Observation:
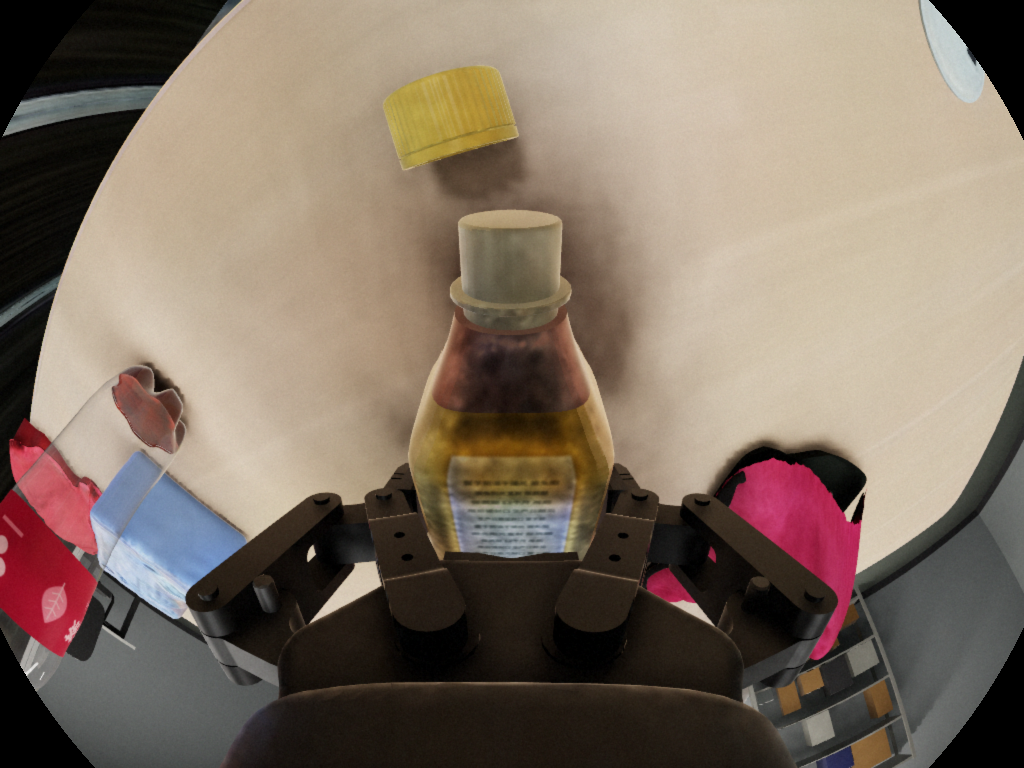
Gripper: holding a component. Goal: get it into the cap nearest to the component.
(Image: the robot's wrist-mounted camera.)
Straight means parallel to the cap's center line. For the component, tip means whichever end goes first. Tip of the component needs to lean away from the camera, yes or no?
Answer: Yes
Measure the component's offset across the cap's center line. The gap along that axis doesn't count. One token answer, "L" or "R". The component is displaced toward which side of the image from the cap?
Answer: R
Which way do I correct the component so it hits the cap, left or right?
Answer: left
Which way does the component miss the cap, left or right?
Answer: right
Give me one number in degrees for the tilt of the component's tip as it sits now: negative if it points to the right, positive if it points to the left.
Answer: -14°
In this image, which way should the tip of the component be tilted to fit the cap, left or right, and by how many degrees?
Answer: Left, 14 degrees
